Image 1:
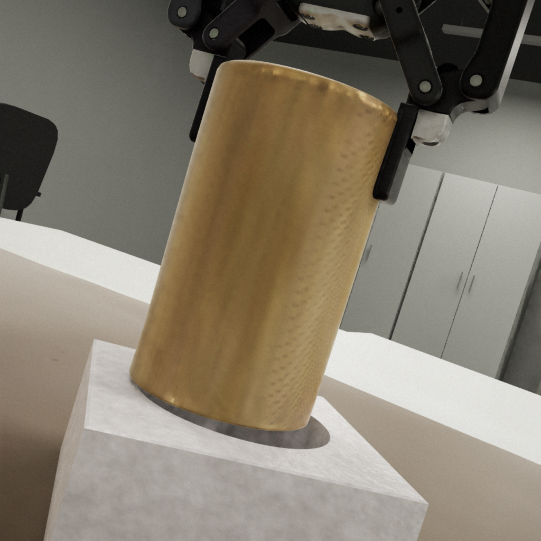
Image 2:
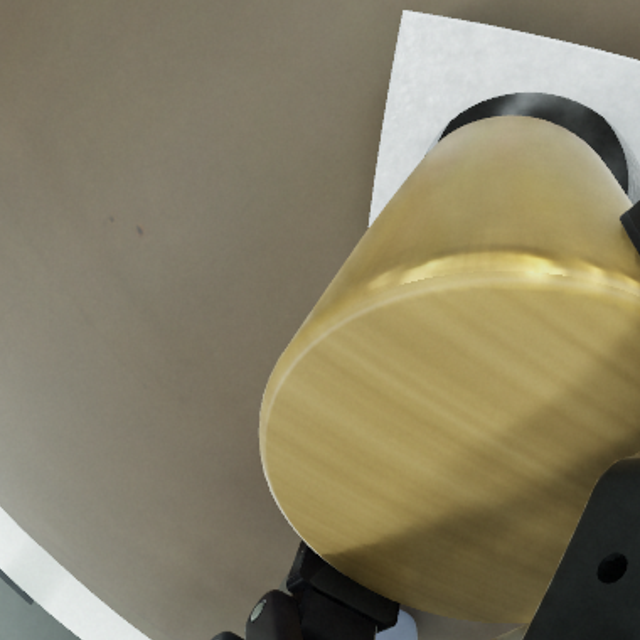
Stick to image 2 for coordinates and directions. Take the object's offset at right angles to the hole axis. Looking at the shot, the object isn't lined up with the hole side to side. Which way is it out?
Left
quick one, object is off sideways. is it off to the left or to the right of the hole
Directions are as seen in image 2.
to the left
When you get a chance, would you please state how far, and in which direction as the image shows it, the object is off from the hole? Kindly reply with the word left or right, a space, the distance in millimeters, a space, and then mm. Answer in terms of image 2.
left 6.5 mm
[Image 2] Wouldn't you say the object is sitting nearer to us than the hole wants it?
No
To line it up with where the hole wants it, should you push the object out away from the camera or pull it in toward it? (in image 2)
Pull in
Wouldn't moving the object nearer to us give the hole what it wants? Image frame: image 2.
Yes
